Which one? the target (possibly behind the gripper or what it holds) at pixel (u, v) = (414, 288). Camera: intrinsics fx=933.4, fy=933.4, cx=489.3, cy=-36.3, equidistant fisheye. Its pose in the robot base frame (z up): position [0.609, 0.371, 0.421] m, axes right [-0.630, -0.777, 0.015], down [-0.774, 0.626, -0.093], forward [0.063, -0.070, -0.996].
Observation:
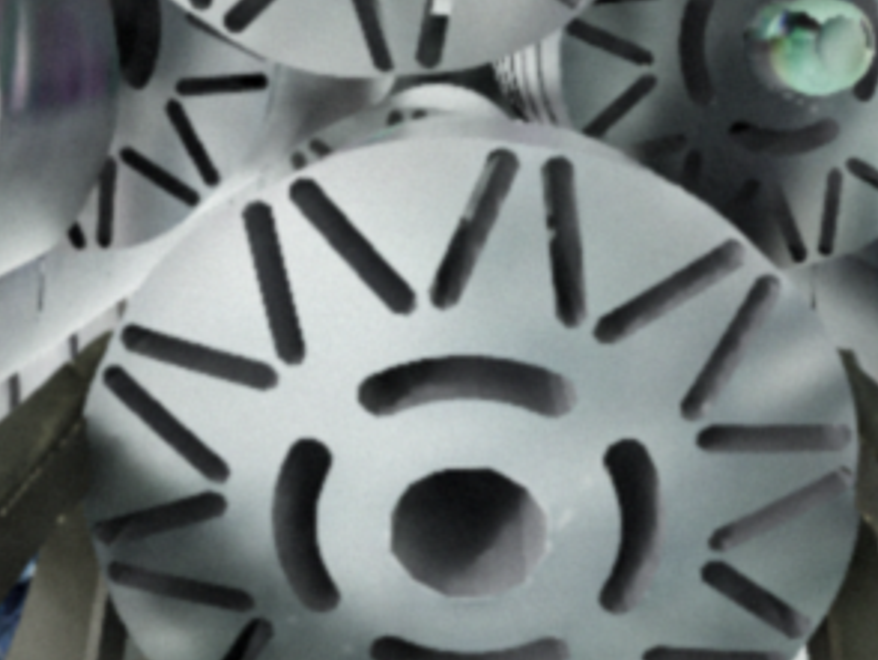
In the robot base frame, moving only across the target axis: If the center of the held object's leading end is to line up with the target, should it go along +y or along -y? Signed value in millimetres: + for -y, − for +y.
-11.1
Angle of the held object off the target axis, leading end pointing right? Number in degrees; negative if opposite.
+1
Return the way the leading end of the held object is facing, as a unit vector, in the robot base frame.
[-0.02, 0.00, -1.00]
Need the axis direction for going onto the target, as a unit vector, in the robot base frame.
[0.00, 0.00, -1.00]
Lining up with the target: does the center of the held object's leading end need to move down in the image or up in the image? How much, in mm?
2.7 mm down
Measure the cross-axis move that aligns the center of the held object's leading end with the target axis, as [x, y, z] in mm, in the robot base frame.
[5.5, 11.1, 0.0]
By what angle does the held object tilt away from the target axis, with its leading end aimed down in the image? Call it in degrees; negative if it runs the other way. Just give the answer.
+1
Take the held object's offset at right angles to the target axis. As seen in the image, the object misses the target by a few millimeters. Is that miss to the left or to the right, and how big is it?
To the right, 12.1 mm
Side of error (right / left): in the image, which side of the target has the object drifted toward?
Right
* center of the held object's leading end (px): (474, 392)
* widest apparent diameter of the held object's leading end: 552 px
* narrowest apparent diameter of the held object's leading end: 501 px
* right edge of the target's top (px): (600, 286)
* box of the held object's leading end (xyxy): [200, 115, 749, 621]
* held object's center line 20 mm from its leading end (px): (471, 450)
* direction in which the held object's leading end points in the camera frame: [0.00, 0.11, 0.99]
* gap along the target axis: 66.3 mm
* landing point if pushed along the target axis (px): (474, 275)
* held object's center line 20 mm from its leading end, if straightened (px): (473, 453)
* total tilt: 1°
